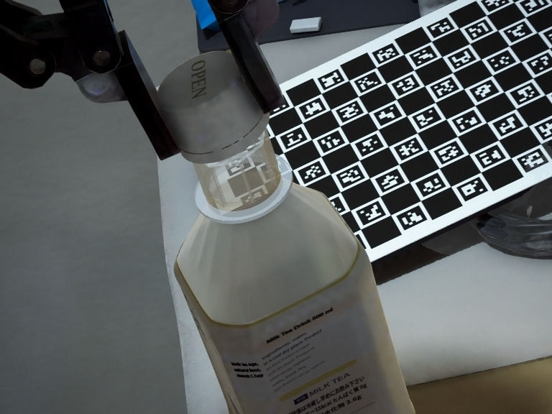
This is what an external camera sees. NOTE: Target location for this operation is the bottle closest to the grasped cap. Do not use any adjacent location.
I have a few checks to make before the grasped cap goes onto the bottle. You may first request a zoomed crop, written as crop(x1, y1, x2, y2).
crop(180, 50, 330, 200)
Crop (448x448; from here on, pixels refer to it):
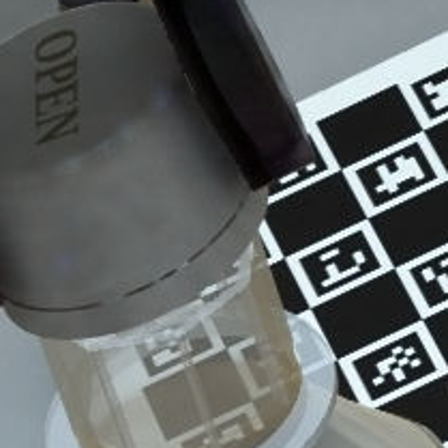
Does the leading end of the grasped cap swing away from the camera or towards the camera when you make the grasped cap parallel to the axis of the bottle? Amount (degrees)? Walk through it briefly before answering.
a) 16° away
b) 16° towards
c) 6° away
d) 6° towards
If it were straight, the grasped cap would be seen about 52° from end-on
It's seen about 58° from end-on
Its tail end leans 58 - 52 = 6° away from the camera, so its leading end points towards the camera
Answer: c
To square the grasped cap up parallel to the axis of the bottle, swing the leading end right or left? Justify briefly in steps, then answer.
Leading end at (134,242)
20 mm back along its center line: (59,96)
If it were straight, that would be at (84,97)
The difference has a component of 22.7 px left
At about 9.61 px/mm, that's 22.7 / 9.61 = 2.4 mm
Its tail end leans asin(2.4 / 20) = 7° that way, so its leading end points right
Answer: Left
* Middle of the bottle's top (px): (142,270)
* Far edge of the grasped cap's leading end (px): (110,169)
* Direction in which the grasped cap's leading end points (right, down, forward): [0.37, 0.74, 0.56]
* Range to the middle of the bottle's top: 62.9 cm
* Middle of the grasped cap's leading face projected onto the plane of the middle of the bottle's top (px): (142,268)
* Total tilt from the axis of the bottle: 9°
